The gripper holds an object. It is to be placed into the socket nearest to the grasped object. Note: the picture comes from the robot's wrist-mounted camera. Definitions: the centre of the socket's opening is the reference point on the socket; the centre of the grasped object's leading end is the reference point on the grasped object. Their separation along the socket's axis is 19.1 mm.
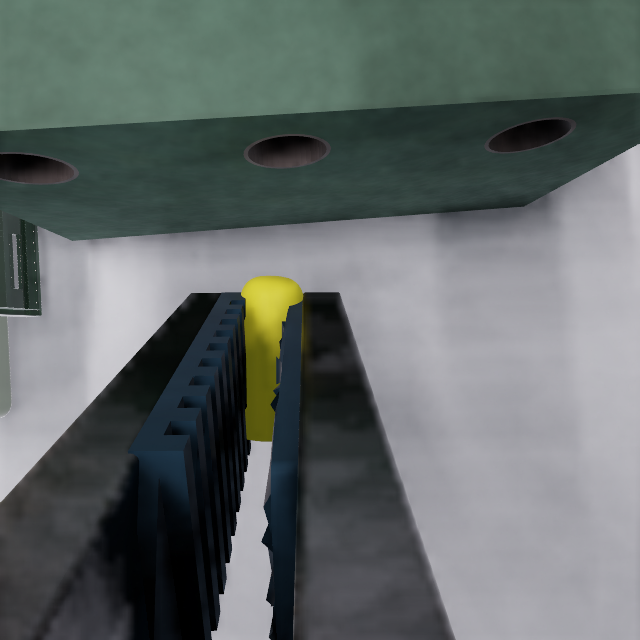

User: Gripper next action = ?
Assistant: Swing the object's back end 8° right and 12° towards the camera, pivoting on its leading end. Move the object 3.9 mm right. Then guide it straight in.

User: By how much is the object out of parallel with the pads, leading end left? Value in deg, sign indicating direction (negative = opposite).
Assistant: -3
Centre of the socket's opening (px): x=287, y=152
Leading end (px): x=273, y=276
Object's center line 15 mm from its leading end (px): x=269, y=370
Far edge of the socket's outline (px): x=287, y=166
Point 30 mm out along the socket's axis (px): x=304, y=344
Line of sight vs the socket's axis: 69°
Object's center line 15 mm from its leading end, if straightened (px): x=281, y=374
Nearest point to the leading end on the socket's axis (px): x=298, y=274
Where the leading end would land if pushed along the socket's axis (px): x=262, y=153
